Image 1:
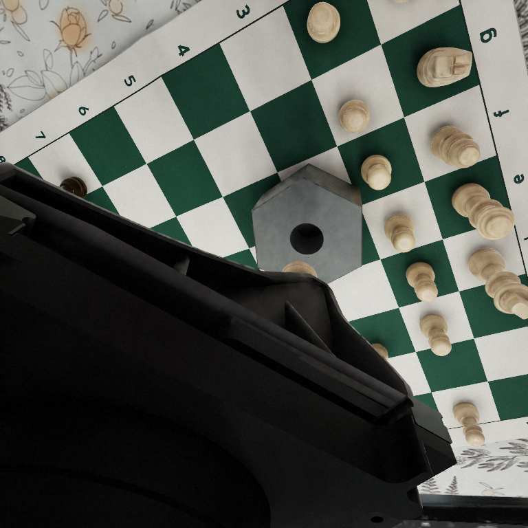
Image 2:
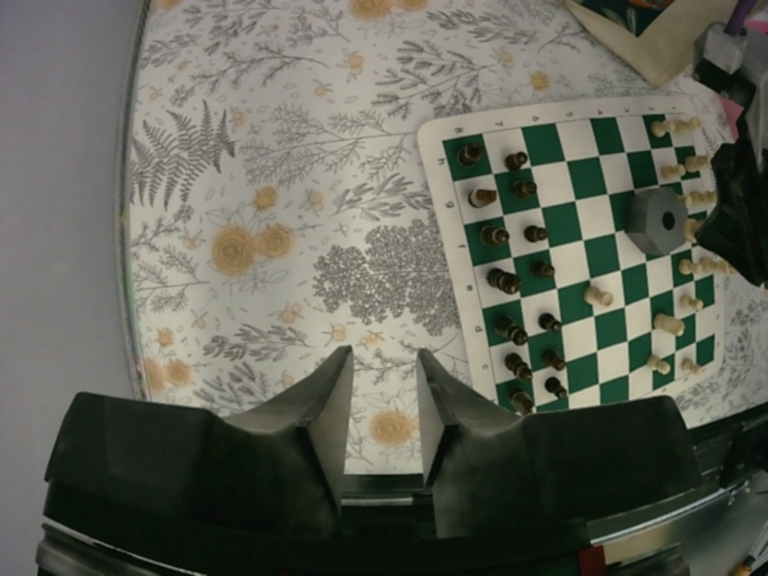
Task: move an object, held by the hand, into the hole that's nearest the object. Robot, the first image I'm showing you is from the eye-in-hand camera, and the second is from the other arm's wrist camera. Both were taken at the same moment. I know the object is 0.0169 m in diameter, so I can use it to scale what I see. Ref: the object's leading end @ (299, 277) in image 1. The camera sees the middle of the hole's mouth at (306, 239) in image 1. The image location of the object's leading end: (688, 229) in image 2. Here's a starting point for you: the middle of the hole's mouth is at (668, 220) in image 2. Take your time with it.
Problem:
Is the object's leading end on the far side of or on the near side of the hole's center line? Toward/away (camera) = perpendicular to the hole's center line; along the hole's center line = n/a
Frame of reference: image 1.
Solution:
Far side
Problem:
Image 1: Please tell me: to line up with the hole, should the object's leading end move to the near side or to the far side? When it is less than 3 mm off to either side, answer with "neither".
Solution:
Near side
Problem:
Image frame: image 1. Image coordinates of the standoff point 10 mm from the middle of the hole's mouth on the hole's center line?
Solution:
(305, 246)
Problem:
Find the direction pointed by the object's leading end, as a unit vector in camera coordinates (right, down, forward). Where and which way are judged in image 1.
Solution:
[0.19, -0.44, 0.88]
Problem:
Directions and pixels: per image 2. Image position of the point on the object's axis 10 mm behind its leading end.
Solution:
(695, 229)
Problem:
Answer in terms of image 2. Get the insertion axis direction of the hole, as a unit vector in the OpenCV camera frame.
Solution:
[0.00, -0.14, 0.99]
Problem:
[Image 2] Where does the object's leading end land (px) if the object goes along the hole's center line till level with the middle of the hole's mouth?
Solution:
(667, 228)
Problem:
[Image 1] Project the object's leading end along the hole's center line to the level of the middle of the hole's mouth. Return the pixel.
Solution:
(304, 252)
